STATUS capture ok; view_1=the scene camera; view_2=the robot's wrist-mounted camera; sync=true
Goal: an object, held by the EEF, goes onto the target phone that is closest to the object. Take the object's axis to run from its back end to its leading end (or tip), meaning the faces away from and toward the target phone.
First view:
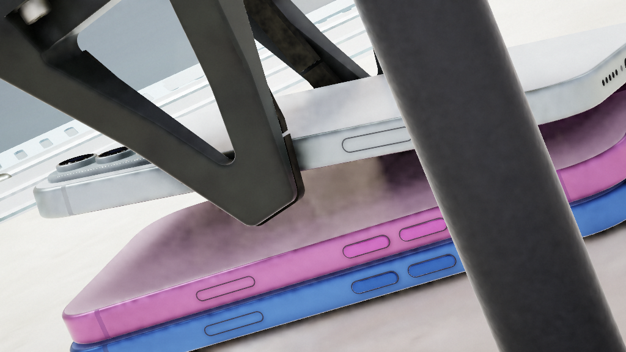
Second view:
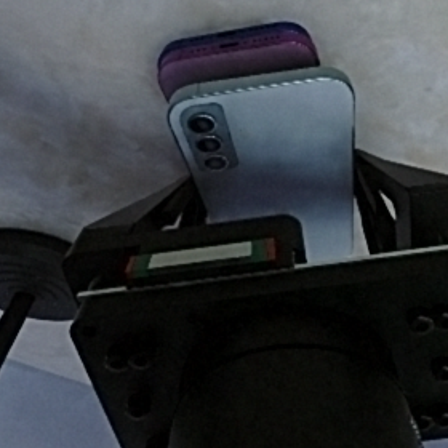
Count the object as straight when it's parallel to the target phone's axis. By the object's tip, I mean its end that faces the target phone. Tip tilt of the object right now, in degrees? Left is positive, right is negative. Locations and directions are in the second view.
+7.0°

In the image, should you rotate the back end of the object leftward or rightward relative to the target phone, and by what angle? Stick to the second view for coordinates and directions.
Leftward, 7.0°

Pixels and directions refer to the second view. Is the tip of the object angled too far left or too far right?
Too far left

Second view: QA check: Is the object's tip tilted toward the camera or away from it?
The tip is tilted 3.6° toward the camera.

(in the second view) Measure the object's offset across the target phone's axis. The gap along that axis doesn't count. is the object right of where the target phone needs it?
yes

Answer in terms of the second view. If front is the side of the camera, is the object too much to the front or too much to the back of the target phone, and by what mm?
Too much to the front, 1.1 mm.

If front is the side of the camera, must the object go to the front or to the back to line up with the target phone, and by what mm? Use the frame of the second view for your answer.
To the back, 1.1 mm.

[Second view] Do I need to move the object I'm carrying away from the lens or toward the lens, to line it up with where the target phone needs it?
I need to move it away from the lens.

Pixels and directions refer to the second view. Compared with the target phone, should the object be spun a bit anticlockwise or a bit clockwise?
anticlockwise

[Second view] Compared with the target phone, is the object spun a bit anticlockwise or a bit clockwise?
clockwise
